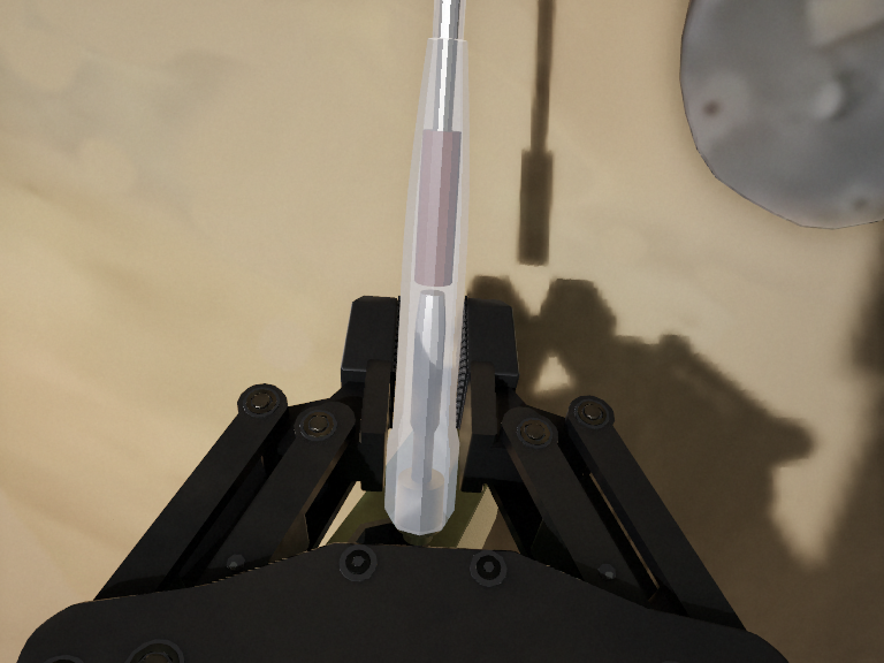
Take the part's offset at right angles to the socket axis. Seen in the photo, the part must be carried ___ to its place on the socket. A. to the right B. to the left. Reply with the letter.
B
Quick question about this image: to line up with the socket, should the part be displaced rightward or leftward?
It should be displaced leftward.
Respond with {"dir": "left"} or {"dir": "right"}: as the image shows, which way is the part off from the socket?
{"dir": "right"}
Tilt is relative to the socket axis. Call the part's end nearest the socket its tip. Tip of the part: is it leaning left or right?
Right.
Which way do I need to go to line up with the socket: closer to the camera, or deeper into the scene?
Deeper into the scene.
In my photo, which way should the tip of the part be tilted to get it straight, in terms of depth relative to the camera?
Away from the camera
